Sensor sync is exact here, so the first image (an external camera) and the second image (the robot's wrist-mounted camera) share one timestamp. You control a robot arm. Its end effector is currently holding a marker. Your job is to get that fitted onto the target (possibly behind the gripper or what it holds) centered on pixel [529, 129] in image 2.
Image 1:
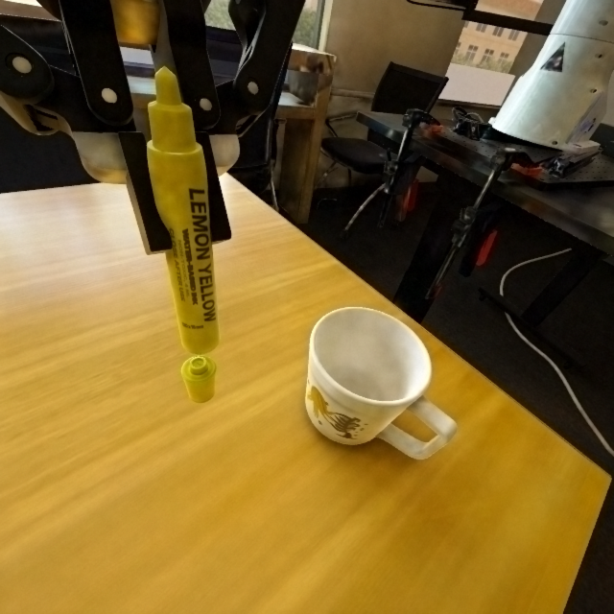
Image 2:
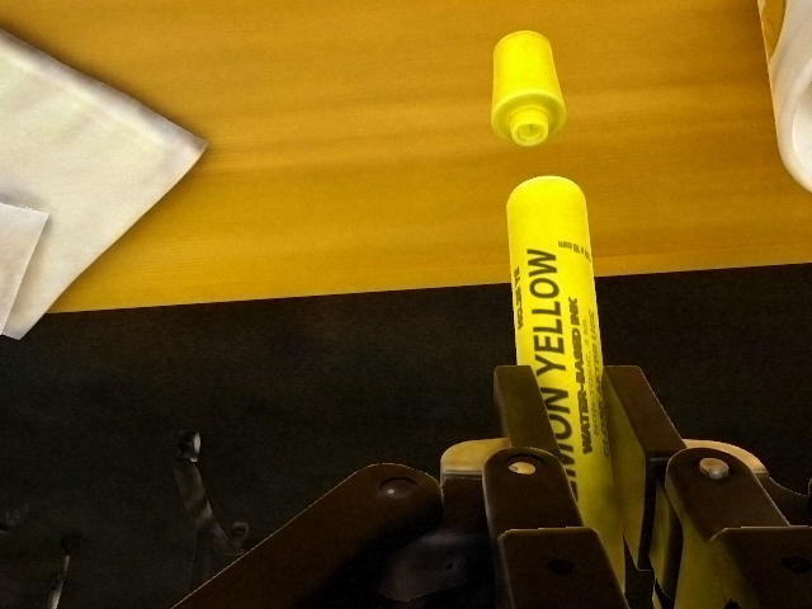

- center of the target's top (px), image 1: [198, 364]
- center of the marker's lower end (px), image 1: [201, 341]
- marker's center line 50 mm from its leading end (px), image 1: [190, 259]
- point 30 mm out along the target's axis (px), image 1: [193, 327]
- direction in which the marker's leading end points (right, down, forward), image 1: [-0.15, 0.72, 0.68]
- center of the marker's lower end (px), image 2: [545, 200]
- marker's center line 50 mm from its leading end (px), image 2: [562, 387]
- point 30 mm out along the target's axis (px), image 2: [538, 223]
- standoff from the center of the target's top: 21.1 mm
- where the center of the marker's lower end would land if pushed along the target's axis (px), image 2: [538, 135]
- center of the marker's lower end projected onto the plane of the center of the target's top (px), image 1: [204, 366]
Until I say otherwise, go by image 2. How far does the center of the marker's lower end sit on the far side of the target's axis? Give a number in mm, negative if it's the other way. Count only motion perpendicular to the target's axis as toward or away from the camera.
+2.6
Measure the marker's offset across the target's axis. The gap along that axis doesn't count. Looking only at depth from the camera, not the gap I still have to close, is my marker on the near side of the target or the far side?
It's on the far side.
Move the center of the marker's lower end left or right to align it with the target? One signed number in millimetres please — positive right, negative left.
-2.0
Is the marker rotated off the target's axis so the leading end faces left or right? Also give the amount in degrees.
right, 0.5 degrees
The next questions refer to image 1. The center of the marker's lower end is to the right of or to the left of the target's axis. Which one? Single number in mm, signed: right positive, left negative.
+2.9
